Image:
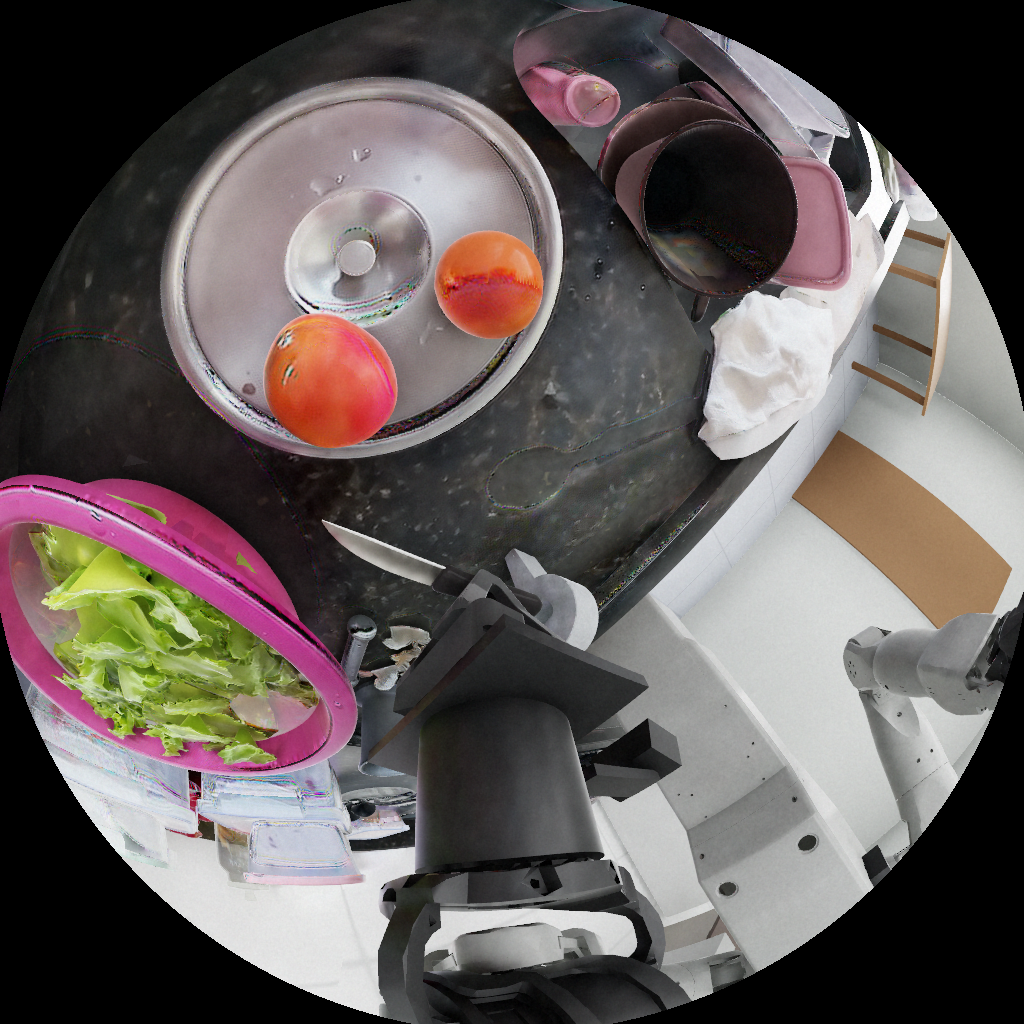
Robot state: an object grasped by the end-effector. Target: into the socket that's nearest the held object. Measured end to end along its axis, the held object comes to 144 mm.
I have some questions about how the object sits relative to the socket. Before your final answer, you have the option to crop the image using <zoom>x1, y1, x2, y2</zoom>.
<zoom>500, 560, 600, 660</zoom>
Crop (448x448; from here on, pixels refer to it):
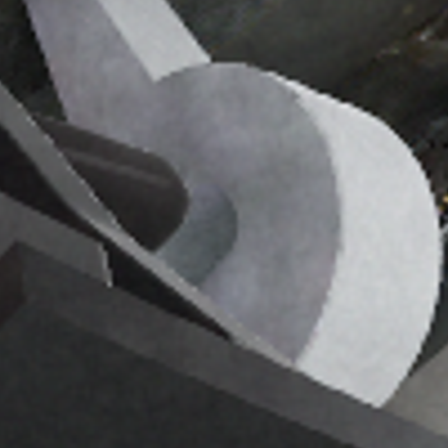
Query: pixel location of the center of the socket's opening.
(183, 248)
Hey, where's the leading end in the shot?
(167, 224)
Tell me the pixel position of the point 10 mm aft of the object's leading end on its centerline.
(118, 208)
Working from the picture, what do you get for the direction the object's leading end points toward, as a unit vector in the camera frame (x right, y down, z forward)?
[0.74, 0.39, 0.54]
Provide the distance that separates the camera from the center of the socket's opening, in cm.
24.3 cm
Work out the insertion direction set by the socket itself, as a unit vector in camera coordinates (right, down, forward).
[0.70, 0.38, 0.60]
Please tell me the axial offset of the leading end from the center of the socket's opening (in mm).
5.4 mm
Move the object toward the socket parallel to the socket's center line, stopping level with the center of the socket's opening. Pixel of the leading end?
(191, 230)
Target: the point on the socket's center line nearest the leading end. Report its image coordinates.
(159, 241)
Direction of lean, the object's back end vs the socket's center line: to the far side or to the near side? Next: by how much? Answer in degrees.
Far side, 4°
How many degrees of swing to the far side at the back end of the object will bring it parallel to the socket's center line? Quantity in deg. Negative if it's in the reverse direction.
-4
